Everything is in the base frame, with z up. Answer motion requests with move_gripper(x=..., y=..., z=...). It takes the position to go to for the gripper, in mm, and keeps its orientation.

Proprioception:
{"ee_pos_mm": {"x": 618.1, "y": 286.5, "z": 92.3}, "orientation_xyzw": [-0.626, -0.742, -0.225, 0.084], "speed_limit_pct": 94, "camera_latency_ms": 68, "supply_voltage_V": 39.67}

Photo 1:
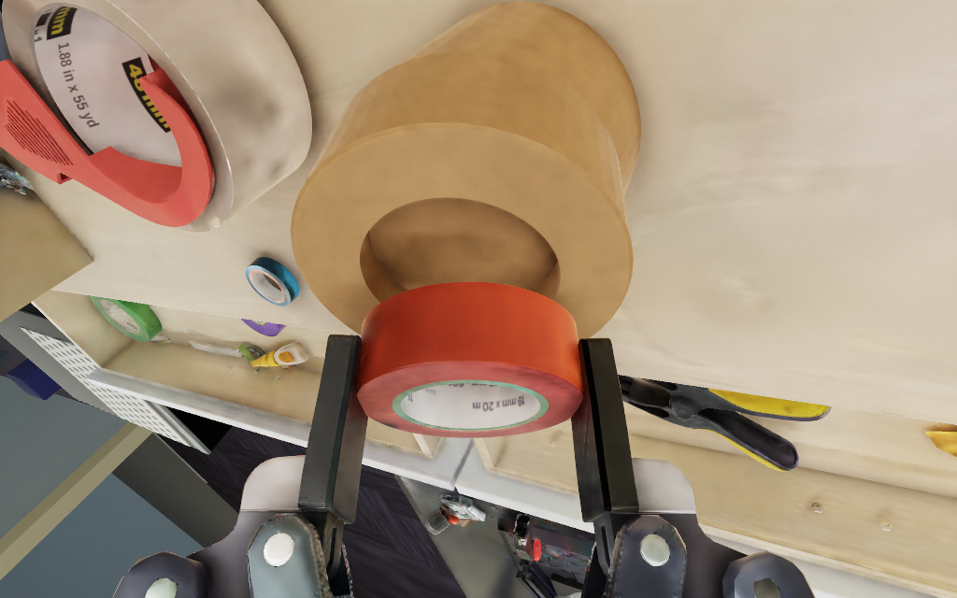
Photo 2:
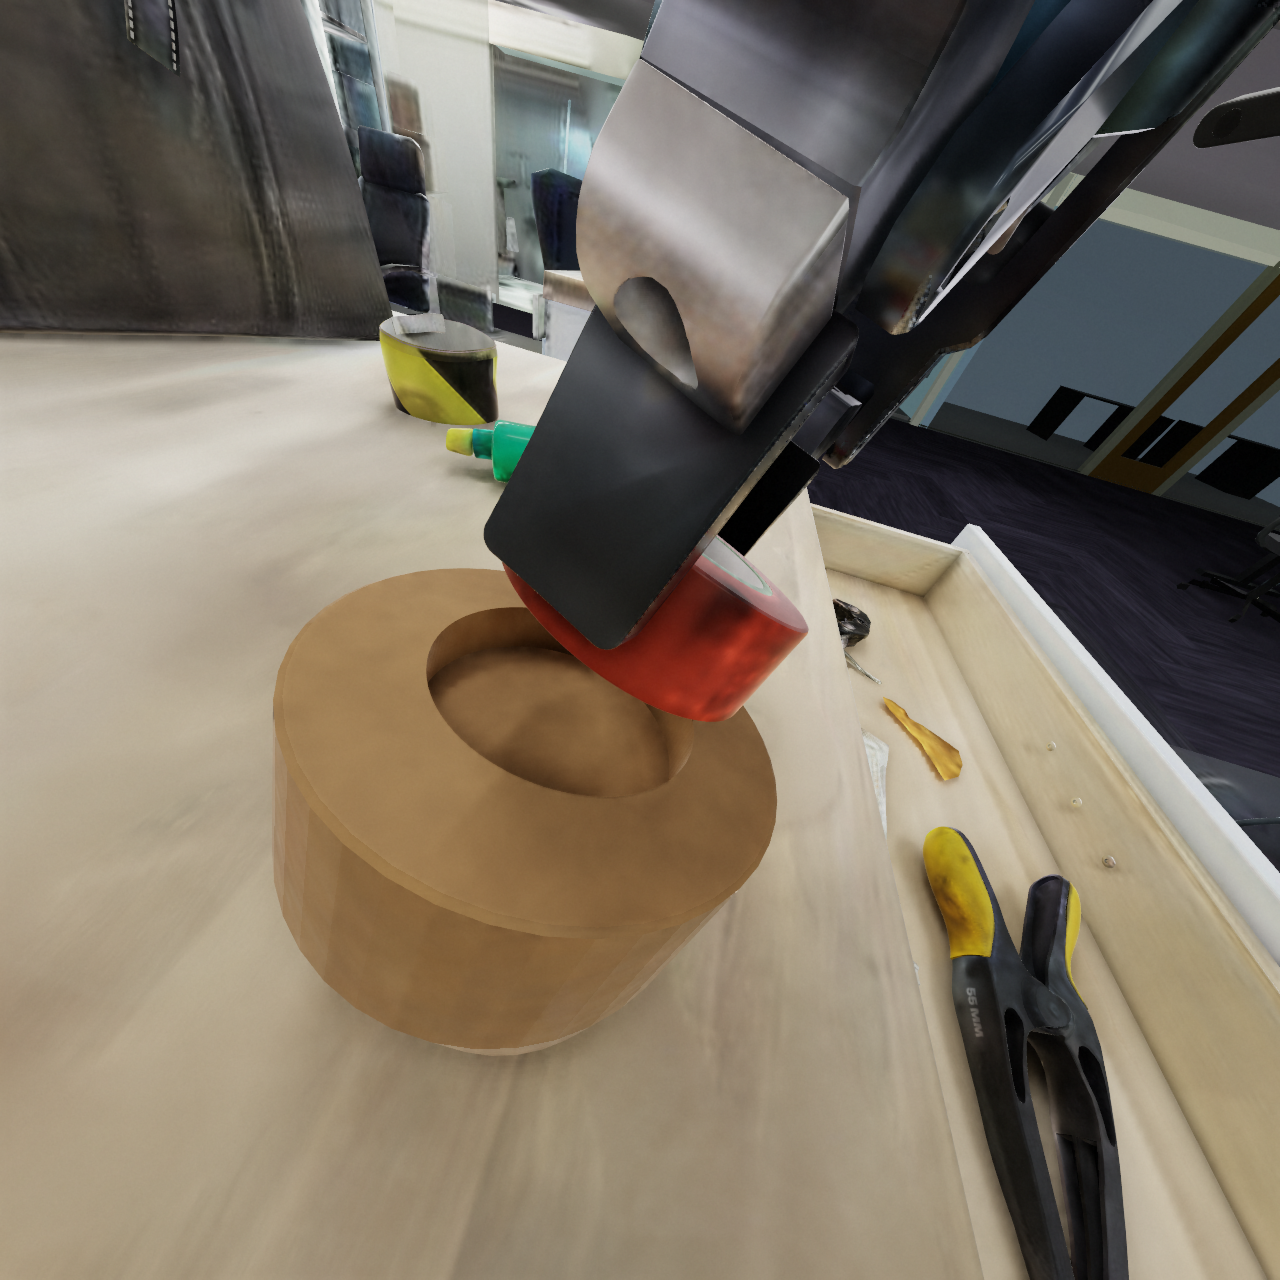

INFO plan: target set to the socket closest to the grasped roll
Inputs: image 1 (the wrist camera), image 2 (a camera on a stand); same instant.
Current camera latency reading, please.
68 ms
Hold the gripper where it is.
move_gripper(x=618.1, y=286.5, z=92.3)
